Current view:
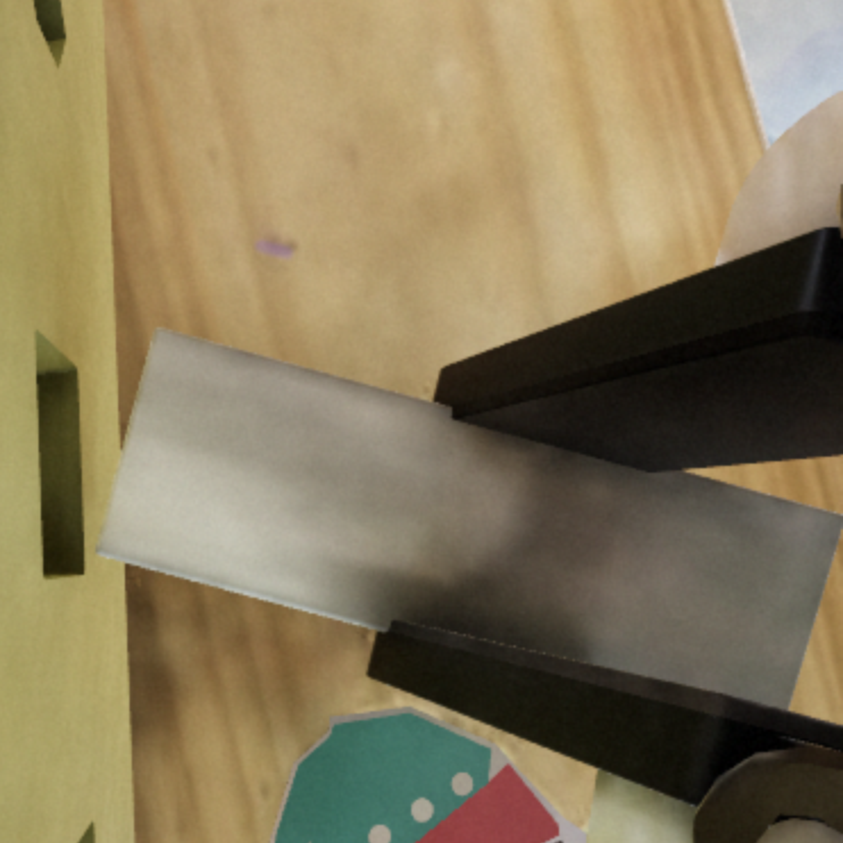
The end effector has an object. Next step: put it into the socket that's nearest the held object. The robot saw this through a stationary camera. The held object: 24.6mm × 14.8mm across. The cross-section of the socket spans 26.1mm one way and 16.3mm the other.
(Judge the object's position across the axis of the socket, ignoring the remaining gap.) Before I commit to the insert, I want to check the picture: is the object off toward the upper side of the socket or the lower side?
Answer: It's off toward the upper side in the picture.
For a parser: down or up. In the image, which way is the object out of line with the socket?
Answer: up
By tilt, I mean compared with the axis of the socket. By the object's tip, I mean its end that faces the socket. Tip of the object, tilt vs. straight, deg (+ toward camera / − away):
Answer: 11°
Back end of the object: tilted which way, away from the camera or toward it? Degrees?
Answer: Away from the camera, 11°
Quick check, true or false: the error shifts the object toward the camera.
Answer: False
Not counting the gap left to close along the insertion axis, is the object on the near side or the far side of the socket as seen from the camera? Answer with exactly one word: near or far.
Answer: far
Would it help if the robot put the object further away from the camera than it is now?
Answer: No
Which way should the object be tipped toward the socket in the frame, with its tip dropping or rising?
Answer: dropping
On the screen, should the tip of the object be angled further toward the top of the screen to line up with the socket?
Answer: No
